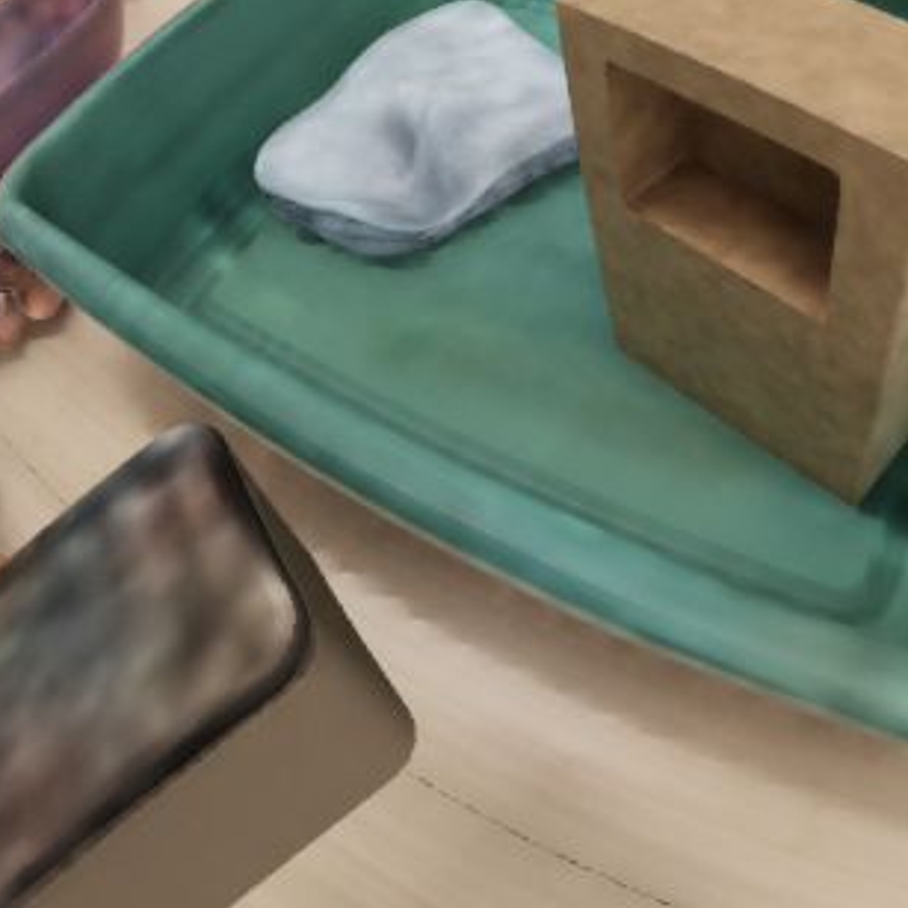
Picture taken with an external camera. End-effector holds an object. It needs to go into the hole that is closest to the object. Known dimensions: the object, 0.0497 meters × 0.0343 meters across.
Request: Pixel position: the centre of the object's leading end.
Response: (307, 572)

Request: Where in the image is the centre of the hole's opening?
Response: (713, 191)

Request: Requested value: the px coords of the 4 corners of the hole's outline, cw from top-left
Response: (603, 58), (842, 175), (824, 325), (622, 204)

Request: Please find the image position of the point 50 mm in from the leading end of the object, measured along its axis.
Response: (72, 762)

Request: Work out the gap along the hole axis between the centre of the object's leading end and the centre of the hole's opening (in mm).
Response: 92.2 mm

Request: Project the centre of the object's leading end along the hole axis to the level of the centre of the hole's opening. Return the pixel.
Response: (714, 194)

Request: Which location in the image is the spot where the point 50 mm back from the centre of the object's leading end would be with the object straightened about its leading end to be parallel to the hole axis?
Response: (107, 805)

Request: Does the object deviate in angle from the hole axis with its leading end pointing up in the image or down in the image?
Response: down

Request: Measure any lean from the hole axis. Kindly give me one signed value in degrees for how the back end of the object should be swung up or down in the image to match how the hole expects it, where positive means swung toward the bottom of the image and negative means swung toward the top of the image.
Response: +9°

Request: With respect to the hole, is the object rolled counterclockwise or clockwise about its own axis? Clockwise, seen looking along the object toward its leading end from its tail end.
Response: counterclockwise

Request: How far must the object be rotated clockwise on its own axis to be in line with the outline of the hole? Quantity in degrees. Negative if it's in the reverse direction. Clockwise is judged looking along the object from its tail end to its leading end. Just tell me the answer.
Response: 9
